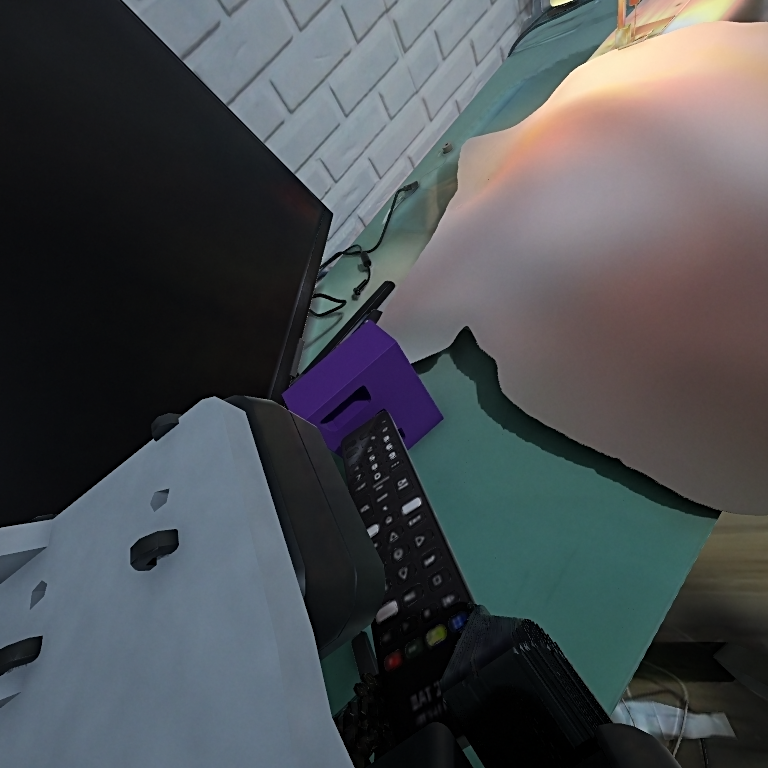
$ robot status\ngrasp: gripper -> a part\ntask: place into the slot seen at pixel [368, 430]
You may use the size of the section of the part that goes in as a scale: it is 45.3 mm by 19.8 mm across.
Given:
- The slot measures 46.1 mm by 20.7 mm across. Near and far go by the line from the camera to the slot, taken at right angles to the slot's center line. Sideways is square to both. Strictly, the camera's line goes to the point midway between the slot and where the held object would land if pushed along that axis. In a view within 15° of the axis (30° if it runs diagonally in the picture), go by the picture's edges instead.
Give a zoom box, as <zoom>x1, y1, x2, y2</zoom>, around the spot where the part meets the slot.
<zoom>280, 350, 630, 700</zoom>
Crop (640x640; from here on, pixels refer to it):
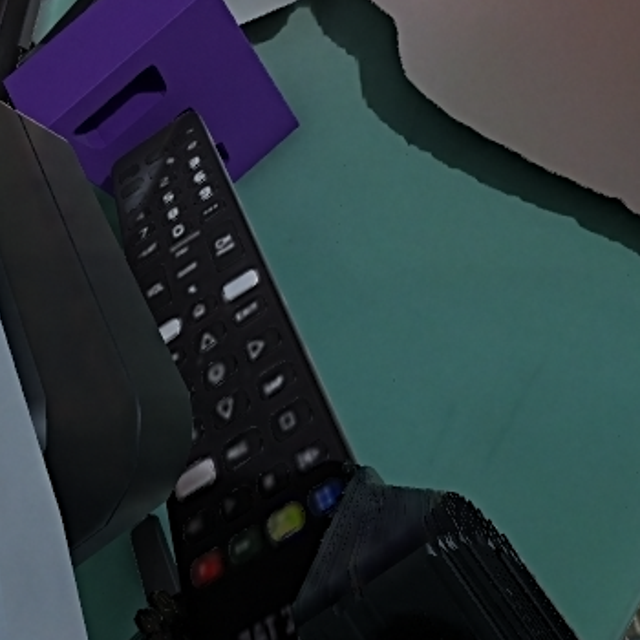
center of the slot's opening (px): (162, 147)
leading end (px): (162, 147)
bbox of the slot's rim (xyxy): [117, 108, 200, 181]
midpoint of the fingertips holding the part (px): (288, 561)
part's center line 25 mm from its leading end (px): (173, 183)
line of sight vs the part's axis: 37°
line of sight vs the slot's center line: 51°
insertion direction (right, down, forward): [-0.50, -0.52, 0.69]
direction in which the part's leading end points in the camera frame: [-0.22, -0.45, 0.86]
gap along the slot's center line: 15.2 mm
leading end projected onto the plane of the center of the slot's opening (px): (146, 126)
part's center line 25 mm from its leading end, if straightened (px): (190, 186)
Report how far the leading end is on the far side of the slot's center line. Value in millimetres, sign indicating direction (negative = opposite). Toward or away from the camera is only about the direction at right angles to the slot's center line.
-18.9
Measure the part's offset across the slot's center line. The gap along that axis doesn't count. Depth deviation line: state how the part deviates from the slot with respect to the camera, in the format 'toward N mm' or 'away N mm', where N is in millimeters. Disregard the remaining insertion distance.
toward 18.9 mm
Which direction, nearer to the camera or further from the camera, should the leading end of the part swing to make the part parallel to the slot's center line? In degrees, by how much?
nearer, 15°
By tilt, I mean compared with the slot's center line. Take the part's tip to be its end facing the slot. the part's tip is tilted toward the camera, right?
no
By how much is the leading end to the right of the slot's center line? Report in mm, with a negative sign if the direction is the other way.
-0.1
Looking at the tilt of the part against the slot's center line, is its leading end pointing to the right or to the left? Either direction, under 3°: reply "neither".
right
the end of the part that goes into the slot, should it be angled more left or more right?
left
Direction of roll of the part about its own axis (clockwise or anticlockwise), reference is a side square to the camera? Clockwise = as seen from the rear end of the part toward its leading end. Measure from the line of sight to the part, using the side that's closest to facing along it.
anticlockwise
